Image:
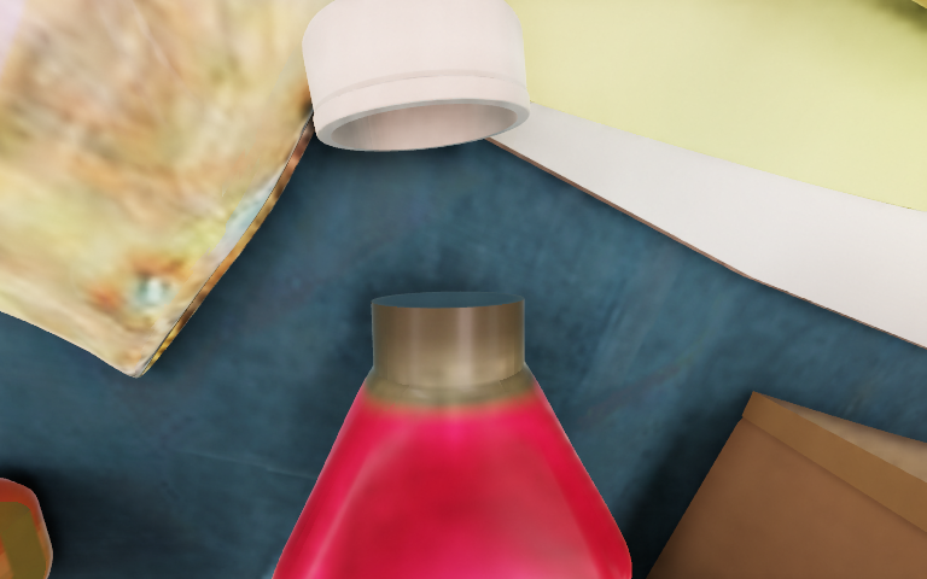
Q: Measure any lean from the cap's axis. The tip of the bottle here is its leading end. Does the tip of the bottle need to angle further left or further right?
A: Further left
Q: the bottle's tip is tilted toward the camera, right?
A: no
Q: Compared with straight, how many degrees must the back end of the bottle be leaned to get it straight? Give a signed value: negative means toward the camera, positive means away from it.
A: +10°
